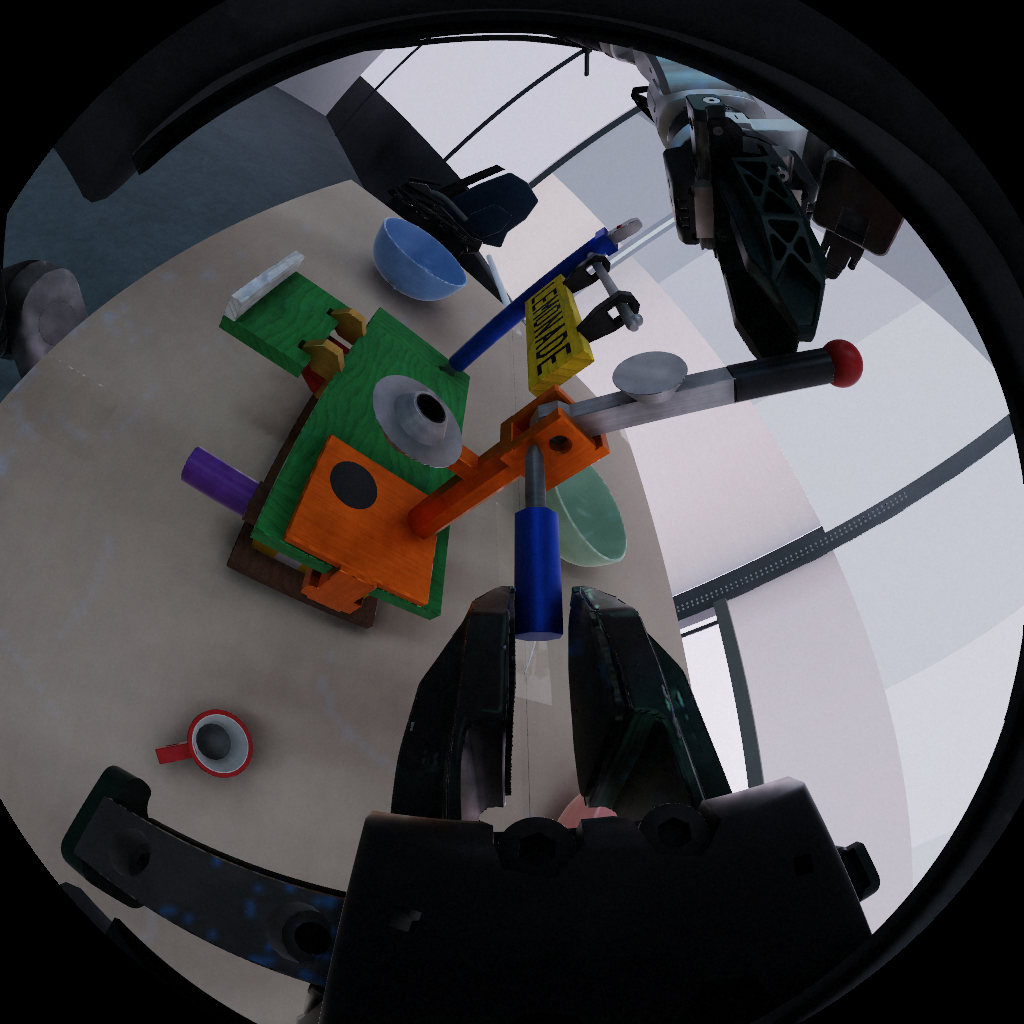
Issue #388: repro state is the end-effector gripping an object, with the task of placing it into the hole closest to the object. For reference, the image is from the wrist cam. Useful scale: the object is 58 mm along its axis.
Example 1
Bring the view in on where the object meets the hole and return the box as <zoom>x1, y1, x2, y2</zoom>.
<zoom>470, 410, 600, 540</zoom>
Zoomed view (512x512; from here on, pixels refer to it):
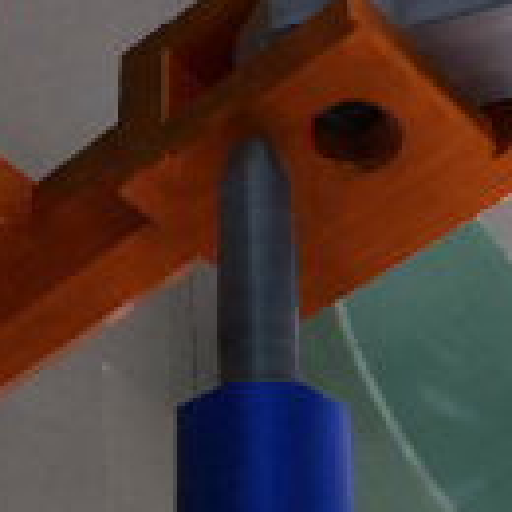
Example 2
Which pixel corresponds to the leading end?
(252, 150)
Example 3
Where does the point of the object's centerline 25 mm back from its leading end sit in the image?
(260, 428)
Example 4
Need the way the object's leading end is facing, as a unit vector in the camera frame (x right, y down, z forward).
[0.01, -0.88, 0.48]
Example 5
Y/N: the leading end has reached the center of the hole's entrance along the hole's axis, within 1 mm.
Yes
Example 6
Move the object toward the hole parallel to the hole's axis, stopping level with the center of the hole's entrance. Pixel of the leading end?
(251, 142)
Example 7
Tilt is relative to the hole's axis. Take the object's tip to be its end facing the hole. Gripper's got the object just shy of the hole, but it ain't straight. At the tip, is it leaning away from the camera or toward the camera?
Toward
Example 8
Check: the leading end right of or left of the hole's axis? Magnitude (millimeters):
Left, 8.0 mm
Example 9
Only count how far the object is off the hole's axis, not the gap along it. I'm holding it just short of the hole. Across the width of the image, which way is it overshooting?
To the left.
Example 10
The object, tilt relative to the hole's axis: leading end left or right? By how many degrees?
Right, 1 degree
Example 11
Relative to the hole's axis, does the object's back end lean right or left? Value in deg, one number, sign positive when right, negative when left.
-1
